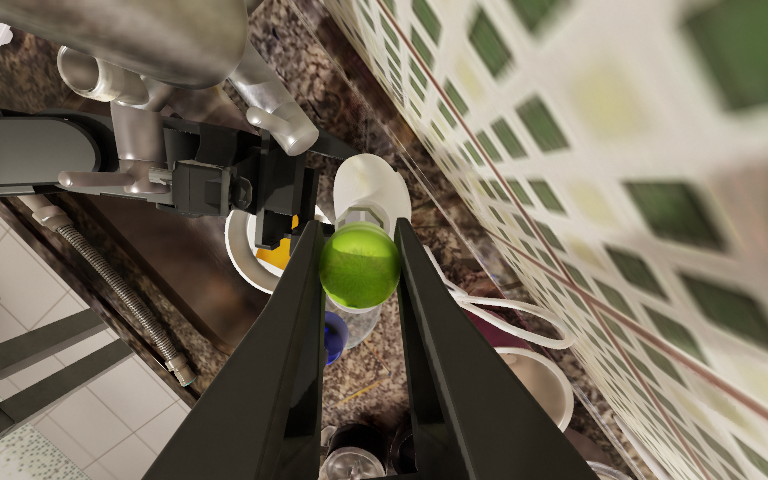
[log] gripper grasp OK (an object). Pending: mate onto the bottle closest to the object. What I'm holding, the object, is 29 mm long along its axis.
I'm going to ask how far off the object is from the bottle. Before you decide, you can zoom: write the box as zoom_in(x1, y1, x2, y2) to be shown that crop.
zoom_in(300, 150, 460, 310)
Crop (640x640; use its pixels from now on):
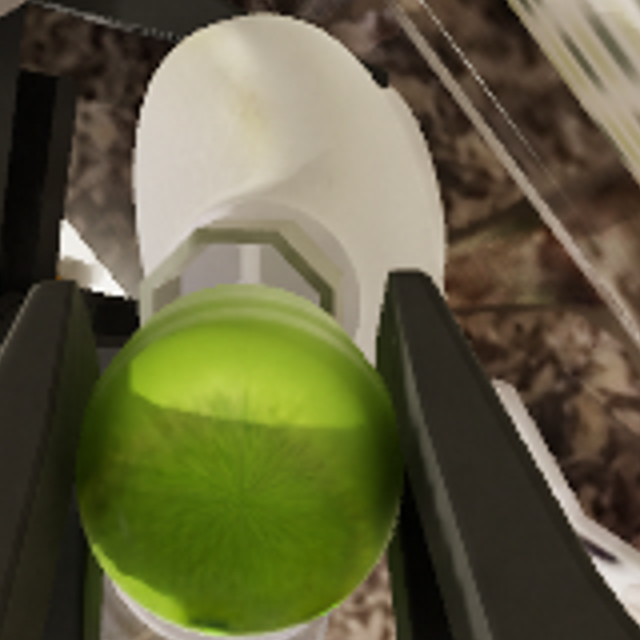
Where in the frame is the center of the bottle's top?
(235, 327)
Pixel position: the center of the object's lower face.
(242, 417)
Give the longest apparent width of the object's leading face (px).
271 px
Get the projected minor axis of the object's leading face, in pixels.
263 px
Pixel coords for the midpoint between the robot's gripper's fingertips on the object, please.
(236, 311)
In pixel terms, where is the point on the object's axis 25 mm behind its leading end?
(241, 487)
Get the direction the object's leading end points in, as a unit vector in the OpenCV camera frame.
[-0.09, -0.15, 0.98]
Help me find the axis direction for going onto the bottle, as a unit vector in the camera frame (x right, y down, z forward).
[0.10, -0.22, 0.97]
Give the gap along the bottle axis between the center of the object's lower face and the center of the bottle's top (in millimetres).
4.8 mm
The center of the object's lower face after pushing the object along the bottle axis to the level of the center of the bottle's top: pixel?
(250, 404)
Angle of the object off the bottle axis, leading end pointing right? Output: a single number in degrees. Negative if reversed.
-10.5
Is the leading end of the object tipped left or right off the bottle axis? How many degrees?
Left, 10.5 degrees
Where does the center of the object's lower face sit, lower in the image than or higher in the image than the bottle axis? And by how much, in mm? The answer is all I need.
Lower, 8.0 mm
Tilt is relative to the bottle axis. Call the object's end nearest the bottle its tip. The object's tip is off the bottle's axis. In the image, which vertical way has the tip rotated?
Down
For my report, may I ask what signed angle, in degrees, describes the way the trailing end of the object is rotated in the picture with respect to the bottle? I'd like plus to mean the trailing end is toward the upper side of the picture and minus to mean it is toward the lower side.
+4.0°
